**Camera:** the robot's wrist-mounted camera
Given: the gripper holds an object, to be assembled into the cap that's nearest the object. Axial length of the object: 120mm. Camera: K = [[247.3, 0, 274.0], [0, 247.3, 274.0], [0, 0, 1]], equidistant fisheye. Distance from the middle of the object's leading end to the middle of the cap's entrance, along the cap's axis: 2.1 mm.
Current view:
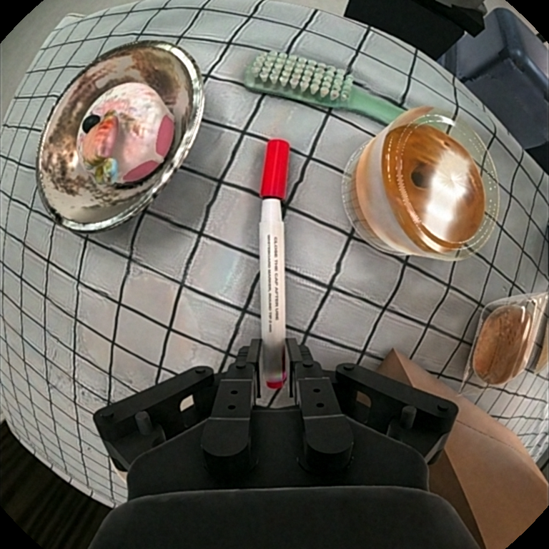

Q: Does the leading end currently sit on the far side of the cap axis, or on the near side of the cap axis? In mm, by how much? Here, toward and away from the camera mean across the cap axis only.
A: Hard to tell from this view: probably between 5 mm to the near side and 14 mm to the far side. A closer look or another angle would help.
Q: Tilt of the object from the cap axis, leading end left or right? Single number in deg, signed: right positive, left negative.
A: -7.1
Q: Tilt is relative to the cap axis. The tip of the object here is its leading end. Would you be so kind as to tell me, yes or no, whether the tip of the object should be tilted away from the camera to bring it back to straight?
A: No
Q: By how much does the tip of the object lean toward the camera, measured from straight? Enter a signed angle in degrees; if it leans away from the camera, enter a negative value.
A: -7.4°
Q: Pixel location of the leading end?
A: [271, 200]
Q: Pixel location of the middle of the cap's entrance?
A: [272, 197]
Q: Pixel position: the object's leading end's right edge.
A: [280, 200]
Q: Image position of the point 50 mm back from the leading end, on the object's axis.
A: [272, 281]
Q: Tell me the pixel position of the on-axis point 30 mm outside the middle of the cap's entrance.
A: [267, 245]
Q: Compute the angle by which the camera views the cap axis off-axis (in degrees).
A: 81.8°
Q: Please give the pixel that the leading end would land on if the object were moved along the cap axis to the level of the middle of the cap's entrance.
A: [271, 197]
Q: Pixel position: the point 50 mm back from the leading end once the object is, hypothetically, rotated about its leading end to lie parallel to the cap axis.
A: [262, 279]
